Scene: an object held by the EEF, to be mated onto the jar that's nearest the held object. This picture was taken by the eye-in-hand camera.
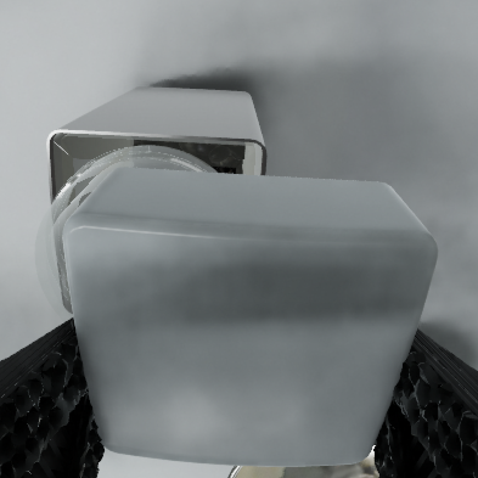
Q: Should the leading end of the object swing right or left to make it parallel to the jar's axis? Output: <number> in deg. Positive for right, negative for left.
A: -1

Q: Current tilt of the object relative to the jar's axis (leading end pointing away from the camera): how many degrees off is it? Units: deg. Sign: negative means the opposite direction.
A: -1

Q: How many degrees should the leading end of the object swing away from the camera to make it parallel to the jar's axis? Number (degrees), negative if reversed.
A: 1

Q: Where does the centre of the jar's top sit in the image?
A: (137, 277)

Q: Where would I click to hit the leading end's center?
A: (243, 301)

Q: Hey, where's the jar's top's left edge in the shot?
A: (34, 254)

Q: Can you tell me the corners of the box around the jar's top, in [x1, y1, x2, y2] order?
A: [34, 173, 247, 359]

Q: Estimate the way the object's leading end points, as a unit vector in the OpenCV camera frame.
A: [0.01, -0.28, 0.96]

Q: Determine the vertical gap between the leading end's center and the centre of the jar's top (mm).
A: 5.3 mm

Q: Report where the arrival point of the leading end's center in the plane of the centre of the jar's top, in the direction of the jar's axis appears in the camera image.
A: (243, 288)

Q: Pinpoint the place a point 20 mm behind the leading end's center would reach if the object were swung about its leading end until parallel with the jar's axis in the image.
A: (246, 361)
